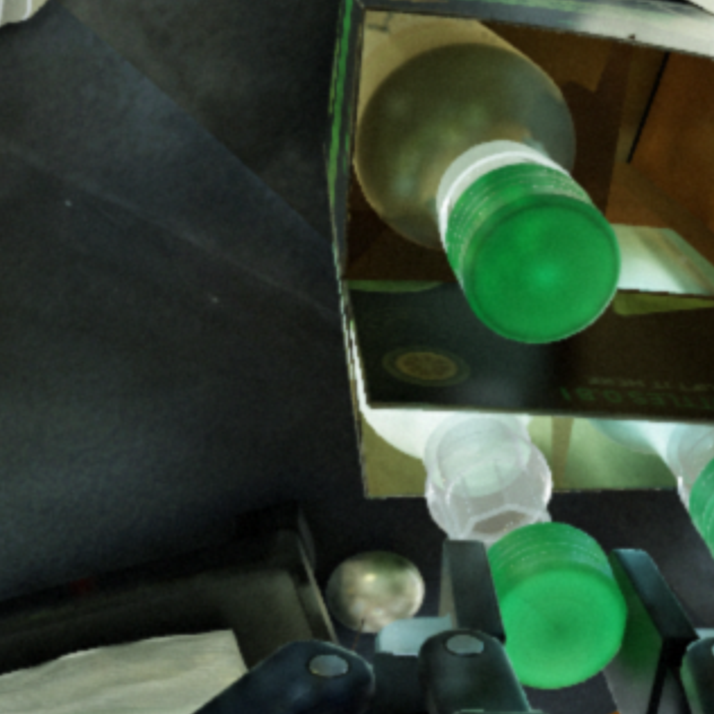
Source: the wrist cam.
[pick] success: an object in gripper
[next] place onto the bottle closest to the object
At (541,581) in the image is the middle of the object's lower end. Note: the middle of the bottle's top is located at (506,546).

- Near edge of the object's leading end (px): (522,522)
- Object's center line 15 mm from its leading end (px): (554,621)
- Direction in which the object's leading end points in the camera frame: [-0.01, -0.44, 0.90]
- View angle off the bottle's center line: 41.7°
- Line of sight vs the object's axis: 28.8°
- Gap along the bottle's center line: 6 mm
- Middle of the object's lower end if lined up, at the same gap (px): (513,567)
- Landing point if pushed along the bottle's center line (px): (534,560)
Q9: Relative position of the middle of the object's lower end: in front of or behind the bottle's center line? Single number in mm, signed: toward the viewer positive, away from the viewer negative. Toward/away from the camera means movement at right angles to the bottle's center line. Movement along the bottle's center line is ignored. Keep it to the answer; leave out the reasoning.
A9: -5
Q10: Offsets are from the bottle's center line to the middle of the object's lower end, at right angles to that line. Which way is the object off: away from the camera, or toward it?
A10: away
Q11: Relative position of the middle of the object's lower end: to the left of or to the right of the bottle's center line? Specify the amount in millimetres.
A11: Right, 4 mm
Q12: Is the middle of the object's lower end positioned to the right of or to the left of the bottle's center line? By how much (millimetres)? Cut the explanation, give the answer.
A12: Right, 4 mm
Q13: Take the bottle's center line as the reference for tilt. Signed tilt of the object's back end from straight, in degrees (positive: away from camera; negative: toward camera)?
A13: -15.5°
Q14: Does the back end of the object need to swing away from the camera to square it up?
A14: Yes
